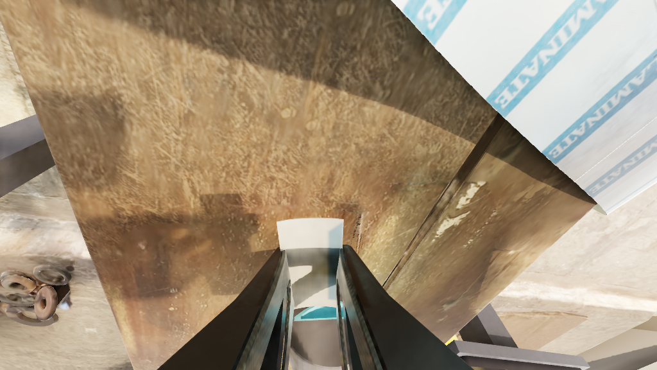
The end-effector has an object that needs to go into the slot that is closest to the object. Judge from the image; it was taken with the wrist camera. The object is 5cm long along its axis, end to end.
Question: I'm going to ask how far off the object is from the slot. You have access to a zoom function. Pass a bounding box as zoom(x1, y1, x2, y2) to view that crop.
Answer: zoom(250, 200, 410, 360)
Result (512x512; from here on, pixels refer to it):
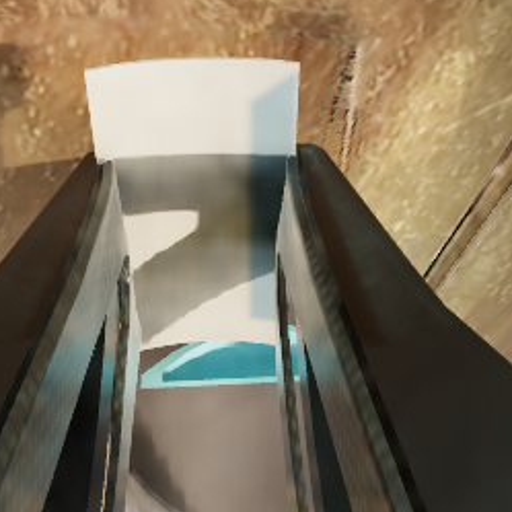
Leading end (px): (205, 344)
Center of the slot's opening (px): (260, 351)
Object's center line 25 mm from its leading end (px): (199, 222)
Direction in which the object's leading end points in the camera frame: [0.00, 0.86, 0.52]
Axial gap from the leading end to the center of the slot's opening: 0.0032 m
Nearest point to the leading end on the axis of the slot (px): (261, 339)

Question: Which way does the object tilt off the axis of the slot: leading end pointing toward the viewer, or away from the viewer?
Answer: Toward

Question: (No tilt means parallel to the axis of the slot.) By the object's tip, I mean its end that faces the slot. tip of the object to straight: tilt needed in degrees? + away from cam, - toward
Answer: +3.3°

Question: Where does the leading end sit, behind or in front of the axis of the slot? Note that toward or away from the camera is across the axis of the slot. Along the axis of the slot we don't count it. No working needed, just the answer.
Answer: In front

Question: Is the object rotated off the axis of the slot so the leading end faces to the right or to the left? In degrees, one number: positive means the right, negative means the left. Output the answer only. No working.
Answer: 0.6
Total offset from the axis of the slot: 0.0078 m
